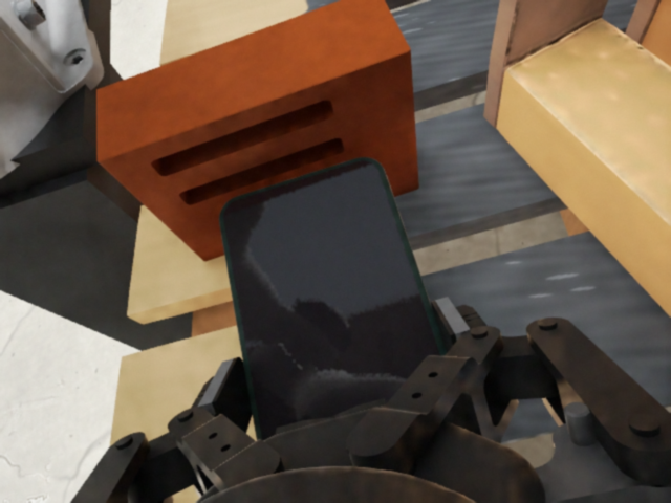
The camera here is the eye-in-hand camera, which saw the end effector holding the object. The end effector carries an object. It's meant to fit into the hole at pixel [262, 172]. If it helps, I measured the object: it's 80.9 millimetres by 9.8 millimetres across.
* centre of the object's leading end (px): (297, 180)
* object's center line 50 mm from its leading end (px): (322, 276)
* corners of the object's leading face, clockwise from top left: (225, 197), (366, 153), (368, 163), (233, 206)
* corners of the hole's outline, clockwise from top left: (177, 193), (340, 136), (345, 151), (188, 206)
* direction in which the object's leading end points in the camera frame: [-0.24, -0.90, 0.37]
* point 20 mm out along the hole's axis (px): (269, 205)
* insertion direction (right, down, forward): [-0.26, -0.84, 0.48]
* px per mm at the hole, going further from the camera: 1.4
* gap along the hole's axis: 8.9 mm
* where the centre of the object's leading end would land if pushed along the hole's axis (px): (293, 166)
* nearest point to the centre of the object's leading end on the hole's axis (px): (265, 186)
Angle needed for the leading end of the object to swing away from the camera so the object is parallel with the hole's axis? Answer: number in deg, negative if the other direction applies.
7
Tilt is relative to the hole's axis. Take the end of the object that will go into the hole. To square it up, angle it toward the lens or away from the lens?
Away from the lens
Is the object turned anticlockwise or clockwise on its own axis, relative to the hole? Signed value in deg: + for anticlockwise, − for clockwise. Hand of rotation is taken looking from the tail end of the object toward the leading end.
0
